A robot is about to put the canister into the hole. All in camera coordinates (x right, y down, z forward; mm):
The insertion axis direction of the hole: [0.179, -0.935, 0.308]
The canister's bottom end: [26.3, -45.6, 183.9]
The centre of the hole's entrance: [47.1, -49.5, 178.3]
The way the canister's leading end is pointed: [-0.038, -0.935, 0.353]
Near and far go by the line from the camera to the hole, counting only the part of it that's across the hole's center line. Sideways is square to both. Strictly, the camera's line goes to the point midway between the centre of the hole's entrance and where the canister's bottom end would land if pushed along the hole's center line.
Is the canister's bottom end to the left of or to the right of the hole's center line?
Left
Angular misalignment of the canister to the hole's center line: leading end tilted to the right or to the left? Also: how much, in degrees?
Left, 12.7°
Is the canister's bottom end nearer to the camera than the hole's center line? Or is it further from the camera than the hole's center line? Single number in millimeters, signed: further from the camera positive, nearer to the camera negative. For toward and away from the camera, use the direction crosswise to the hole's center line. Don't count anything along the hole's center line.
+4
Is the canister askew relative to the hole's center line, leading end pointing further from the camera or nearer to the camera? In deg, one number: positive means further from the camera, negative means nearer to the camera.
+1.1
